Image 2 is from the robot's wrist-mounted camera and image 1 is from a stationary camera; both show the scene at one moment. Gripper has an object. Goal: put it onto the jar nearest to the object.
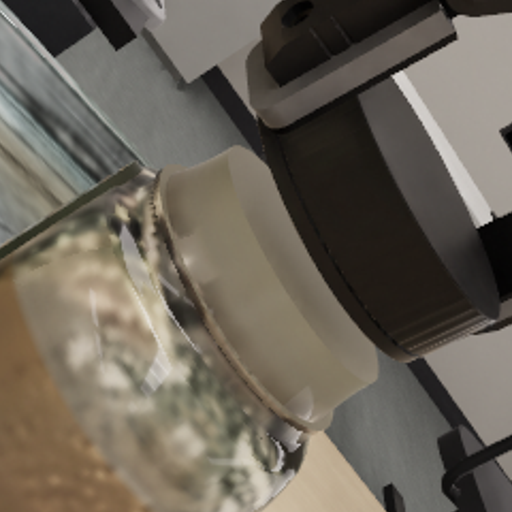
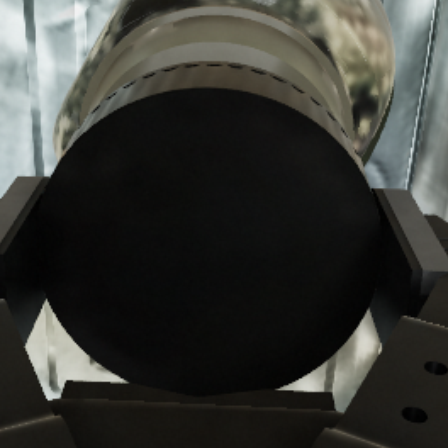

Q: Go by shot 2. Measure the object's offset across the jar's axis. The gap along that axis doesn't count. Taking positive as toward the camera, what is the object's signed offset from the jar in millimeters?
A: -6 mm
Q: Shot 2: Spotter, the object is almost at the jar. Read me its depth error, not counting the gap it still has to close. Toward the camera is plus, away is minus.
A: -6 mm
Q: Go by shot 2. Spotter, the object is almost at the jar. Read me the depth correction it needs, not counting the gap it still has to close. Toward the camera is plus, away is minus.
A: +6 mm
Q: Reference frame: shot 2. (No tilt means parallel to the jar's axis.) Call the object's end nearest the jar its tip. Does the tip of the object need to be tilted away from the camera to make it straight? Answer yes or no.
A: no
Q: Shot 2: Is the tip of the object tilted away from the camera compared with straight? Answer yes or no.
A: yes
